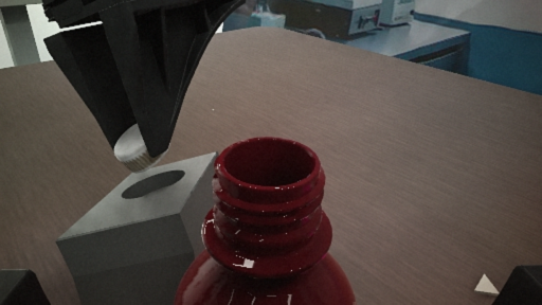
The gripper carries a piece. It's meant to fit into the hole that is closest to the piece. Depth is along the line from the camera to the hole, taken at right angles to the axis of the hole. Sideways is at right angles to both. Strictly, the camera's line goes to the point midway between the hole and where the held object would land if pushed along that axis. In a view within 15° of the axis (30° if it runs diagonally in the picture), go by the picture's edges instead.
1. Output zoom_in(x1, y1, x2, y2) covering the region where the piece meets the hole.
zoom_in(80, 110, 210, 240)
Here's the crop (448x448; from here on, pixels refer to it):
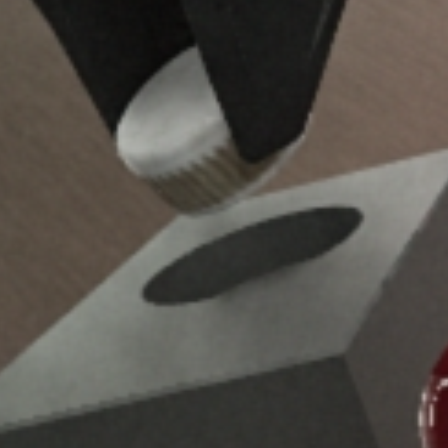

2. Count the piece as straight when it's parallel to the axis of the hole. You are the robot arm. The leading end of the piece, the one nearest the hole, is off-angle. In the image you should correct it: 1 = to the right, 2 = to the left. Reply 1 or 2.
2

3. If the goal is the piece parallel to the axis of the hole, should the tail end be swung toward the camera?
No

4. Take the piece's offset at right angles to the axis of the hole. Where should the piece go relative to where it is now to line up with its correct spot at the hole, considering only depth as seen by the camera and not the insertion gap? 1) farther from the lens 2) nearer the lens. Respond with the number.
2

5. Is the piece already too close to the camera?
No

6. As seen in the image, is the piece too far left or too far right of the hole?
Too far right

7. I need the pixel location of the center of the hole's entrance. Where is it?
(254, 252)

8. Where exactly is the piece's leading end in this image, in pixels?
(240, 150)

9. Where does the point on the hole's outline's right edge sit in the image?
(361, 212)

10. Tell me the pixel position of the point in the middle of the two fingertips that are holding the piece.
(213, 152)

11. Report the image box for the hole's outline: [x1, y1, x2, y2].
[141, 206, 363, 305]

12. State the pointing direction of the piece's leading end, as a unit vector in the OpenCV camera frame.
[0.45, 0.65, 0.62]

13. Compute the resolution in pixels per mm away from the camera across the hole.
1.6

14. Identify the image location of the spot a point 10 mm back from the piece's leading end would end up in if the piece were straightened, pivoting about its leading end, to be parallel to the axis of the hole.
(220, 97)

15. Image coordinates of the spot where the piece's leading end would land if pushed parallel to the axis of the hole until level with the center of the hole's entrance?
(263, 210)

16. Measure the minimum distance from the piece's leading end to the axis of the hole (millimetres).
25.1
